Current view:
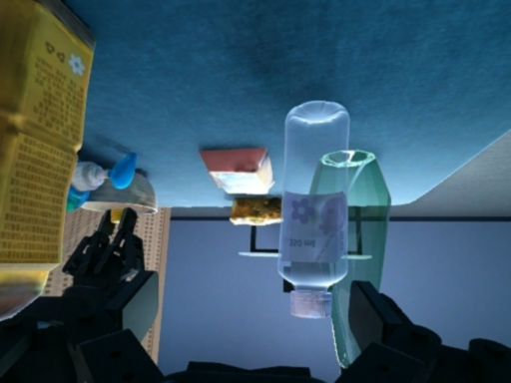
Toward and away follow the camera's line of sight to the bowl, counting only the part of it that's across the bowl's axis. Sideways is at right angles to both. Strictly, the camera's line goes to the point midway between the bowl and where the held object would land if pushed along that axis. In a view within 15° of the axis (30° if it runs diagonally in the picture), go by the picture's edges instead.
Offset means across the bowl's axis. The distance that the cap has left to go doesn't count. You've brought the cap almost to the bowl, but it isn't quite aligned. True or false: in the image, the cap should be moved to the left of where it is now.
True
